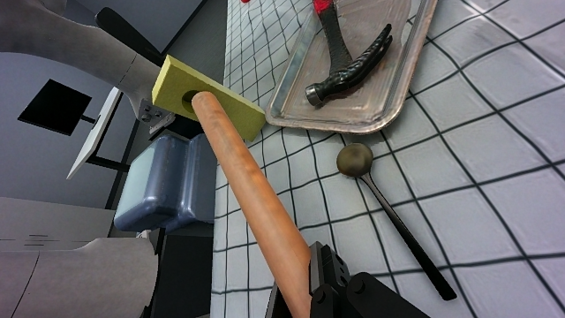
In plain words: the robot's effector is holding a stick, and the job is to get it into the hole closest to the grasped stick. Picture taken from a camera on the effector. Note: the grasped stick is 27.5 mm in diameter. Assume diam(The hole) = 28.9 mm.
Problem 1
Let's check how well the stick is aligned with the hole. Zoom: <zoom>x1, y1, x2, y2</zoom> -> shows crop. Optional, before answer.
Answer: <zoom>150, 70, 260, 180</zoom>
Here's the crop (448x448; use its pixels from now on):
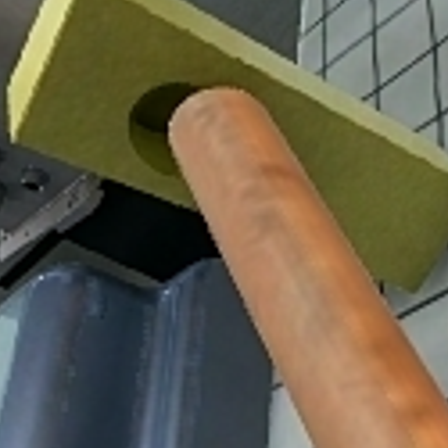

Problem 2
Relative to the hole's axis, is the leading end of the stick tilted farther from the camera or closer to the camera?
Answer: Closer

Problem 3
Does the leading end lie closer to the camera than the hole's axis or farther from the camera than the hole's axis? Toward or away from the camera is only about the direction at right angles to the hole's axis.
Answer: Closer

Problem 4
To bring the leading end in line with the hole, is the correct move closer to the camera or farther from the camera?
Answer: Farther

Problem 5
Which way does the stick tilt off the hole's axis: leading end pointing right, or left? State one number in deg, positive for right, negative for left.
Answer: -1

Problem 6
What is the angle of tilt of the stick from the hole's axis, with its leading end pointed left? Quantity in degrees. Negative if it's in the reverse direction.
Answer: 1
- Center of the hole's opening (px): (183, 132)
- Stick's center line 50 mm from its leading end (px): (281, 242)
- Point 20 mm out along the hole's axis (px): (195, 160)
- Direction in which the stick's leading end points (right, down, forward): [-0.51, -0.69, 0.51]
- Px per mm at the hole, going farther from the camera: 3.4

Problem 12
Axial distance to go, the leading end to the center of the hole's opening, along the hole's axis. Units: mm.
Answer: Unclear at this size: roughly 10 to 36 mm. A closer look would settle it.
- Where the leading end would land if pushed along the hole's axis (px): (208, 106)
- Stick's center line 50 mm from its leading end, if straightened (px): (264, 214)
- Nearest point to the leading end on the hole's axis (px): (195, 158)
